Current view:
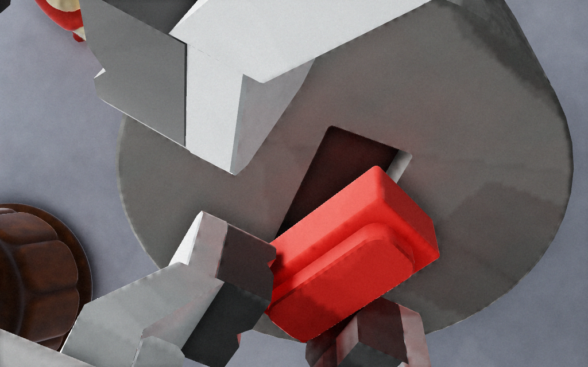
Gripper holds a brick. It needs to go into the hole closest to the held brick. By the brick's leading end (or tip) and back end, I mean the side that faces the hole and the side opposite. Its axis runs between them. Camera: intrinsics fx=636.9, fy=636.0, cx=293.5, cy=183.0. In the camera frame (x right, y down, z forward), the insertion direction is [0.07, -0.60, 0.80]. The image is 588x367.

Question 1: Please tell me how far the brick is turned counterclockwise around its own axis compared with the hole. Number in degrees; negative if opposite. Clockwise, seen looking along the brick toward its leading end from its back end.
-26

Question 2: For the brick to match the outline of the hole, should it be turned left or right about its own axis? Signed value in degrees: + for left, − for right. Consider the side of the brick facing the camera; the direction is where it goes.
26

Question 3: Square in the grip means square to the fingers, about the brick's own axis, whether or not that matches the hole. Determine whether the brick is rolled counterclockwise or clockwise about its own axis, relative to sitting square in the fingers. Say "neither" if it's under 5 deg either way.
clockwise

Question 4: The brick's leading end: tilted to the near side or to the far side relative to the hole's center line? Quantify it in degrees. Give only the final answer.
far side, 5 deg

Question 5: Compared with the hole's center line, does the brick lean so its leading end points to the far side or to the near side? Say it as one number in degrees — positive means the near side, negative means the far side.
-5

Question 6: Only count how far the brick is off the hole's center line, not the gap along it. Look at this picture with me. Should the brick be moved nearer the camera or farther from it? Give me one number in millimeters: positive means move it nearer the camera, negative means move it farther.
+1 mm

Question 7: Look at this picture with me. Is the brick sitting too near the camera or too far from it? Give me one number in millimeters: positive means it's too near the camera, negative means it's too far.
-1 mm

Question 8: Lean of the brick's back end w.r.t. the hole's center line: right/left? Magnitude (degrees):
right, 1 deg
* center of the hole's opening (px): [337, 203]
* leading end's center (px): [338, 240]
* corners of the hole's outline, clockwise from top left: [329, 124], [413, 154], [344, 269], [270, 245]
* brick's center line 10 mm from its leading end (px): [338, 276]
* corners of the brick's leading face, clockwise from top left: [247, 259], [376, 163], [434, 221], [305, 307]
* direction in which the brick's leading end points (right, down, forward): [0.05, -0.53, 0.84]
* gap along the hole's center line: 10 mm
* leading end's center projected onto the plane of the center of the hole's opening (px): [338, 205]
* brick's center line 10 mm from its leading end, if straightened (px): [337, 279]
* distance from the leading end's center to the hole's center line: 1 mm
